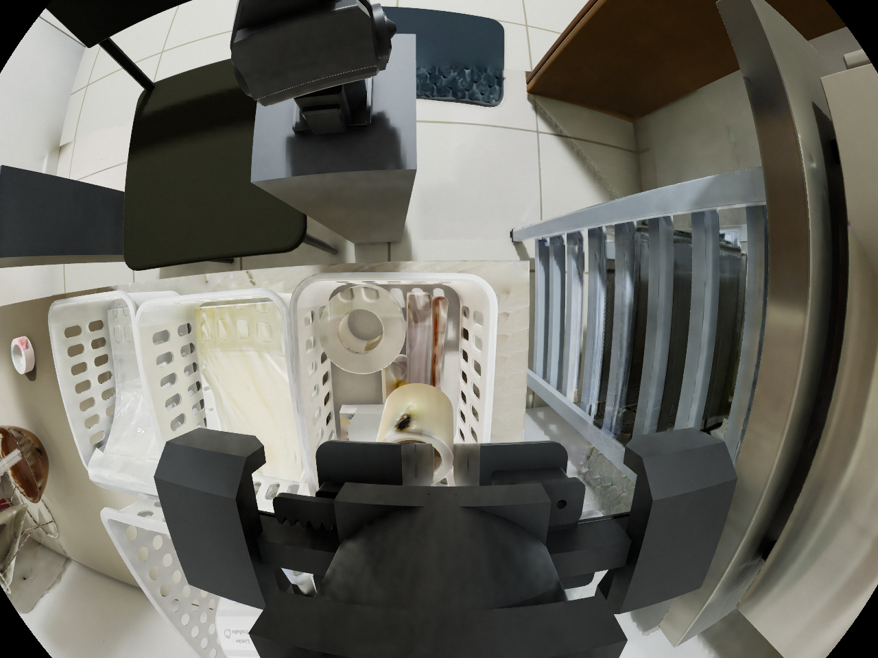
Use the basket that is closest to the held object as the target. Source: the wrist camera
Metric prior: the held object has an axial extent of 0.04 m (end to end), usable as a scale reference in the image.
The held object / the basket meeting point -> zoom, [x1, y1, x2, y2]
[200, 200, 570, 570]
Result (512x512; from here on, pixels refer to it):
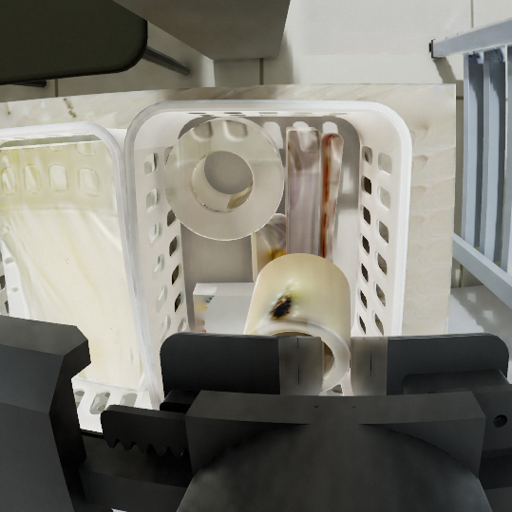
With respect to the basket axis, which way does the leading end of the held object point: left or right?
Right
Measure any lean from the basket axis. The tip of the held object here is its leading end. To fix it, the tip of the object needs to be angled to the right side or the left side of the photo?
It needs to be angled to the left side.
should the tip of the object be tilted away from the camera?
yes
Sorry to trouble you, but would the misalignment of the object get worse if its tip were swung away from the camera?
No
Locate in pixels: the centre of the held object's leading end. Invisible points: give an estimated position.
(302, 292)
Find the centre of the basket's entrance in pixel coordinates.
(269, 286)
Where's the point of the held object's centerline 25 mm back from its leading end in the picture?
(297, 332)
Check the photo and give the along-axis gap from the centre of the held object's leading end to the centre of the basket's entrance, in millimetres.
11 mm
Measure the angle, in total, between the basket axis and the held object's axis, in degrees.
16.6 degrees
